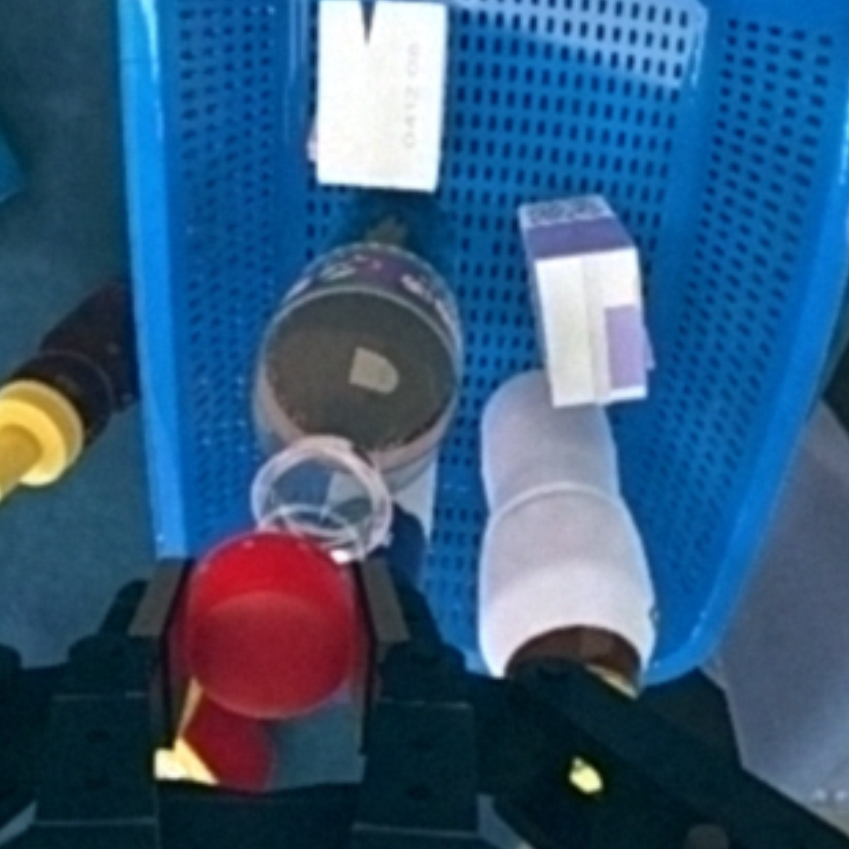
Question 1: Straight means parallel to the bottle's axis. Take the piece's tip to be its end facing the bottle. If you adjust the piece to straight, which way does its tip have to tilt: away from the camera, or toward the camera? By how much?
Toward the camera, 12 degrees
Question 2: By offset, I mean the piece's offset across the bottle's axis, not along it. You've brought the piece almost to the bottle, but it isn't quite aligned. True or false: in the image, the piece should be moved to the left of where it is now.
False
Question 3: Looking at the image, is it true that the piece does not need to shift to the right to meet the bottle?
No
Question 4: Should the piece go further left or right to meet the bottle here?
right
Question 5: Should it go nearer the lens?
No
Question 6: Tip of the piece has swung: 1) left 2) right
1
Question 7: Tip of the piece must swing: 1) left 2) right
2
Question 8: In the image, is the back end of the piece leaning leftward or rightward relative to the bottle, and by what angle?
Rightward, 9°
